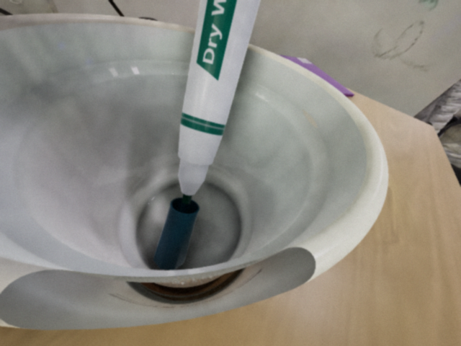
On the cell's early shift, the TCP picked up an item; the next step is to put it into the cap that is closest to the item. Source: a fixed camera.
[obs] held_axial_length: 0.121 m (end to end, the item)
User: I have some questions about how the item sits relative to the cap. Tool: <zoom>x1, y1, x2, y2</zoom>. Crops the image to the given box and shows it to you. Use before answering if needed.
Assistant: <zoom>140, 130, 240, 230</zoom>
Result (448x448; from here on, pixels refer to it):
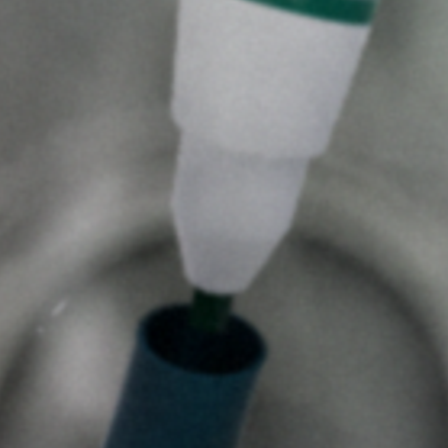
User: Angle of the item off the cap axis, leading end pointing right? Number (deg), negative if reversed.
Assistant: 3.6
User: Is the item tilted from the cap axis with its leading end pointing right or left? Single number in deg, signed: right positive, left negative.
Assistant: 3.6
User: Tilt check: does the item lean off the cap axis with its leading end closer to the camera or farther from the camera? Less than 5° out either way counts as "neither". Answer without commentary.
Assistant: neither
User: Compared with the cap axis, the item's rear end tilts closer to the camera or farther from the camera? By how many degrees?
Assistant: closer, 1.1°
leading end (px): (207, 333)
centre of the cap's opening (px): (204, 338)
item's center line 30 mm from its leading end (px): (265, 75)
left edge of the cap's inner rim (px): (145, 324)
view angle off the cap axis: 56.7°
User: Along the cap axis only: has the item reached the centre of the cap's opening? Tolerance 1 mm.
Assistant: yes
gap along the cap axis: 0.7 mm
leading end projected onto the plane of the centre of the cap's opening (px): (206, 338)
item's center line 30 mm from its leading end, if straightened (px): (285, 80)
